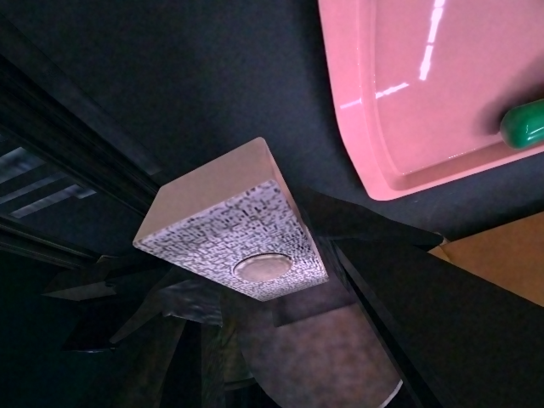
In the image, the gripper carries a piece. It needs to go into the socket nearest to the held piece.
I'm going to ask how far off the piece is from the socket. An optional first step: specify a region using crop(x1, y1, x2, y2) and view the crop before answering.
crop(160, 138, 430, 408)
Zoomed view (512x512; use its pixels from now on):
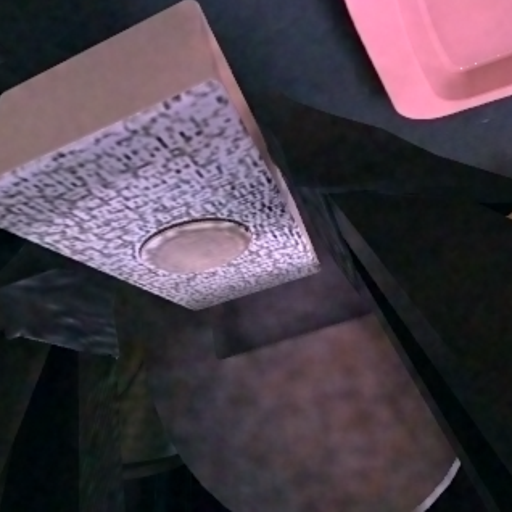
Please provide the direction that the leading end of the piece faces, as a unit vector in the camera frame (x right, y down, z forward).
[0.39, 0.61, 0.69]
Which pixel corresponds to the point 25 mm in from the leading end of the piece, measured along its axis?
(213, 220)
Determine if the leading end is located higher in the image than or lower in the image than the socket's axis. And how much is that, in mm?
higher, 8.3 mm
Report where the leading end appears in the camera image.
(246, 254)
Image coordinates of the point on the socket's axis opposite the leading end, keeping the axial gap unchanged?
(274, 282)
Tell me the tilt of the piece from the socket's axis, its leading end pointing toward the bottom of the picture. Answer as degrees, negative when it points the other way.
0
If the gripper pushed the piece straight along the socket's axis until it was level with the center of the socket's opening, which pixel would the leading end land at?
(248, 255)
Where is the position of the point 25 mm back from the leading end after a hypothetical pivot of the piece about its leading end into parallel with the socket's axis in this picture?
(211, 219)
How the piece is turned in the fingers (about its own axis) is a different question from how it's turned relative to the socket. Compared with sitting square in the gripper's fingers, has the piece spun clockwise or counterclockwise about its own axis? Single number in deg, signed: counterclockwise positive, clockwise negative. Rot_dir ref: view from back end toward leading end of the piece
-2
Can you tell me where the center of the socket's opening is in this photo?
(275, 283)
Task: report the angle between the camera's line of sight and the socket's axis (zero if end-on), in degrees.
19°
